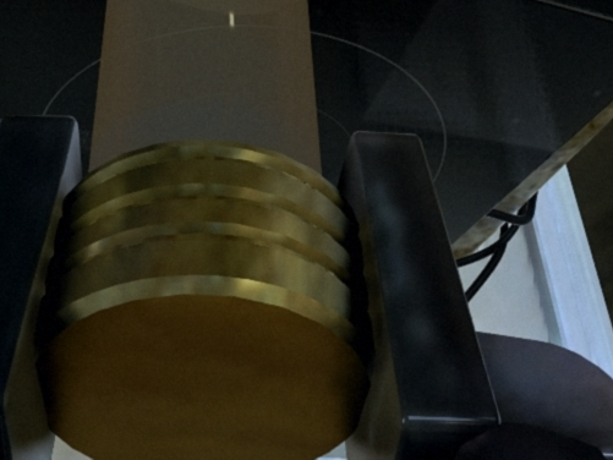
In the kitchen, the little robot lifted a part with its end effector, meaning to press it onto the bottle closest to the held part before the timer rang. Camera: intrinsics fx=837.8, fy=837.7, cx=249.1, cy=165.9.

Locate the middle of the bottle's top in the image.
(205, 204)
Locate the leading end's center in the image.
(207, 254)
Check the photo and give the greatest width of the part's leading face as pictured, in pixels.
311 px
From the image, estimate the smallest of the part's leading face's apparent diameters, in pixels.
207 px
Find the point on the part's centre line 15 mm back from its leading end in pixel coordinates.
(202, 384)
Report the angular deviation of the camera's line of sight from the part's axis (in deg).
49 degrees
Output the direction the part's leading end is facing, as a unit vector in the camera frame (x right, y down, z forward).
[0.00, -0.68, 0.74]
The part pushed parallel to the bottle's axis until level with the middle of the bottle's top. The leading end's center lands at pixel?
(208, 201)
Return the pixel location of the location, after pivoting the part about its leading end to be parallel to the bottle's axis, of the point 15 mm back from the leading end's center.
(206, 401)
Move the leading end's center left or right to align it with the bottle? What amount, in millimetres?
Left, 0.3 mm
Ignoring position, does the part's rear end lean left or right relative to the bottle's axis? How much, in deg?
Left, 1 degree
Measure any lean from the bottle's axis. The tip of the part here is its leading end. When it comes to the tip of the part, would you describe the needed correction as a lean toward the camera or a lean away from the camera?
Toward
